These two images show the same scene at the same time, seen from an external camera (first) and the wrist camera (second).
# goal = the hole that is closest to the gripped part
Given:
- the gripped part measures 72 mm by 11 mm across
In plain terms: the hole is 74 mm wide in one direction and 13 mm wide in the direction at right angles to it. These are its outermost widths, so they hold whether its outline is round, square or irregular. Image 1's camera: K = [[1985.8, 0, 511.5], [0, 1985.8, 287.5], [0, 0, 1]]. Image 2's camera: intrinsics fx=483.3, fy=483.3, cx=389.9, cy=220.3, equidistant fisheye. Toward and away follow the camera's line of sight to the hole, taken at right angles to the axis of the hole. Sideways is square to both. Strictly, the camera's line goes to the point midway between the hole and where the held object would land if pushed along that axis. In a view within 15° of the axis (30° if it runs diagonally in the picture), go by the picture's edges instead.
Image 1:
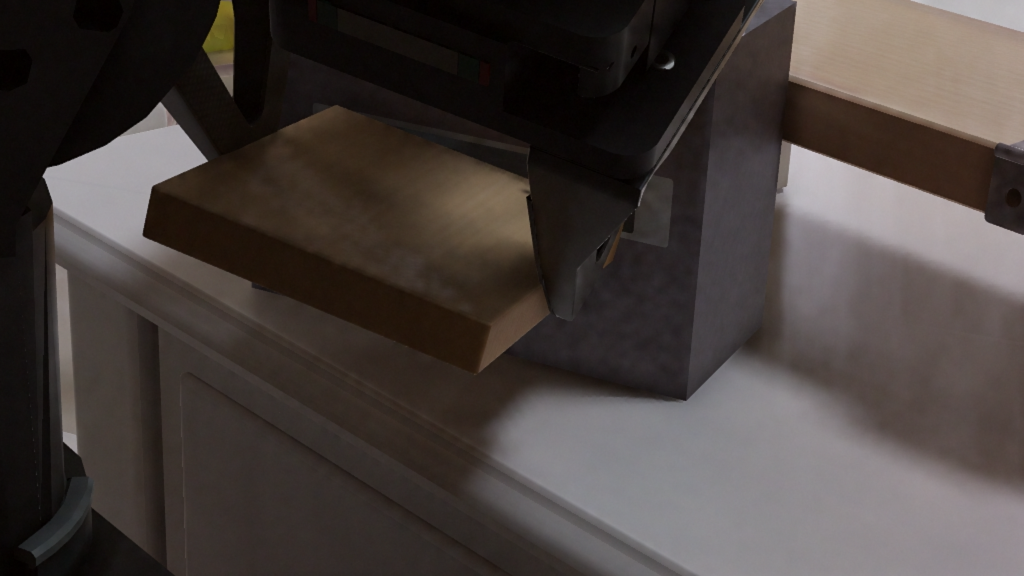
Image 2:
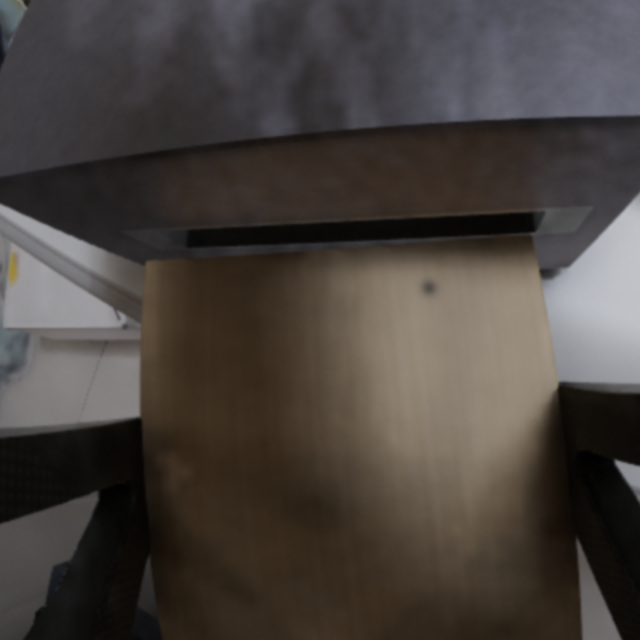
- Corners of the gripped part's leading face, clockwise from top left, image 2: [144, 259], [532, 232], [516, 253], [166, 277]
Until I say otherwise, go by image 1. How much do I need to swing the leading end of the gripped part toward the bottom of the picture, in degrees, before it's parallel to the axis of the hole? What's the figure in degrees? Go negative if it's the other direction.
-0.2
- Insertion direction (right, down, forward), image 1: [0.45, -0.33, 0.83]
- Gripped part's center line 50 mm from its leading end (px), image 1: [377, 238]
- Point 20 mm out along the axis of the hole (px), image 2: [338, 340]
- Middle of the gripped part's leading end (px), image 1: [472, 181]
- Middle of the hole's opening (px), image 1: [484, 172]
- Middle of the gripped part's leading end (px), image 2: [337, 258]
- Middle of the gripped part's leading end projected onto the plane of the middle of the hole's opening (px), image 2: [337, 233]
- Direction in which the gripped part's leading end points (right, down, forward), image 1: [0.36, -0.27, 0.89]
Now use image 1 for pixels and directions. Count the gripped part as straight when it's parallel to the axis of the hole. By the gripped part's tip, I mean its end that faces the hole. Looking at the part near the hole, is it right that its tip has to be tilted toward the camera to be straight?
Yes
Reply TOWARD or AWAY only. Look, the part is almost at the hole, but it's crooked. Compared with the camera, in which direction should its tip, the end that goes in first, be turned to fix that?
TOWARD
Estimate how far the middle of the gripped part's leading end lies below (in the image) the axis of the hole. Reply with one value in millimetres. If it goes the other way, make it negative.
0
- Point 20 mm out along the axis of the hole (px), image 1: [441, 199]
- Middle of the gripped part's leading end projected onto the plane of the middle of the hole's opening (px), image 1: [482, 175]
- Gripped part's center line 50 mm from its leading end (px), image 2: [359, 534]
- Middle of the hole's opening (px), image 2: [339, 232]
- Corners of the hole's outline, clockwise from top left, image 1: [343, 114], [637, 178], [633, 234], [342, 167]
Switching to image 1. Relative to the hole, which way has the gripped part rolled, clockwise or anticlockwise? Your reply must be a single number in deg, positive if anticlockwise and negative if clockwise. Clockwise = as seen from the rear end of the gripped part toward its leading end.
-10.7
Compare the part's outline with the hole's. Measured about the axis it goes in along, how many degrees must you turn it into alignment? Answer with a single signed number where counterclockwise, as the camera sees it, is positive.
+10.7 degrees
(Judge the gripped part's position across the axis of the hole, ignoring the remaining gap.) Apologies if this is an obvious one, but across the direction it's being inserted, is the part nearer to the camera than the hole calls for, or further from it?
further
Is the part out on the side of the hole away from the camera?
Yes
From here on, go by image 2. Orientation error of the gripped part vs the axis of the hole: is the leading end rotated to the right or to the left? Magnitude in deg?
Left, 4.2 degrees
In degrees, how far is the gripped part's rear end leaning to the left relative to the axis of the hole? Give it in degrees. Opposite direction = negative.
-4.2
